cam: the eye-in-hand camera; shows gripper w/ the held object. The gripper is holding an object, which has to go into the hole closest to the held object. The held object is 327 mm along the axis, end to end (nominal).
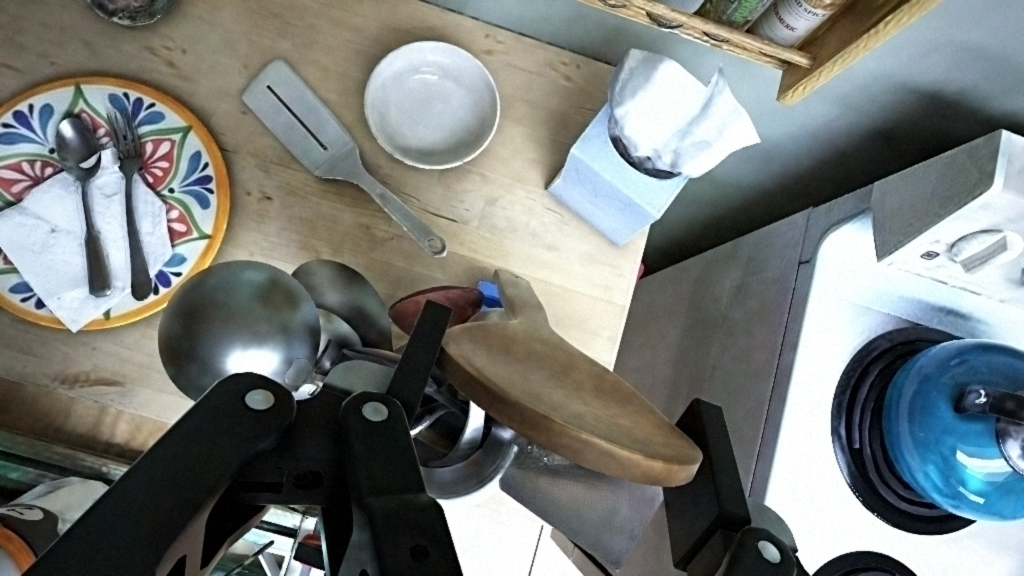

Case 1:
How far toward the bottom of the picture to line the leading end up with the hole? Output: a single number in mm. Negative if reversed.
-6
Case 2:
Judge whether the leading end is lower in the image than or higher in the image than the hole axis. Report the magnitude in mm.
lower, 6 mm
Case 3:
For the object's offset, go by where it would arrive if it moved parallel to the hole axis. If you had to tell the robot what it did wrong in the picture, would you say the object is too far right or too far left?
I'd say it's too far left.
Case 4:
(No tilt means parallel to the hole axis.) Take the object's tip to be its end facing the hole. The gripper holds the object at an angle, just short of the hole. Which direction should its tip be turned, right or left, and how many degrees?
Left, 5 degrees
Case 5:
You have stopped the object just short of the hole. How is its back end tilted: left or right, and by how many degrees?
Left, 5°
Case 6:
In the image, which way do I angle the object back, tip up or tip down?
Tip down
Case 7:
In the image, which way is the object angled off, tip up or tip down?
Tip up
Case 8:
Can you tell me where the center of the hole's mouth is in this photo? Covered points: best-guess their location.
(495, 303)
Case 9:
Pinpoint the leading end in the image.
(511, 278)
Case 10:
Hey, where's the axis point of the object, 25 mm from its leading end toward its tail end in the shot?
(513, 281)
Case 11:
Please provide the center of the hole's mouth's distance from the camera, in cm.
66.7 cm
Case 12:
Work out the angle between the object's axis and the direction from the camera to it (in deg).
6 deg
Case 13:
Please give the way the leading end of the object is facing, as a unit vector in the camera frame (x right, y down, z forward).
[-0.05, -0.11, 0.99]
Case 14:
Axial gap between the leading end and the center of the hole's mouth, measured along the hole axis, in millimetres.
Unclear when looking along the axis: about 178 to 246 mm. A look from the side would settle it.
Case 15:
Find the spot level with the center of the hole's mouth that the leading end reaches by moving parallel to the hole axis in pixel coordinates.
(482, 309)
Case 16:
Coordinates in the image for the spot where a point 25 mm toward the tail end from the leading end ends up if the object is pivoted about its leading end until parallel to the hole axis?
(516, 272)
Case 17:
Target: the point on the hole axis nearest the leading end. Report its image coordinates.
(531, 269)
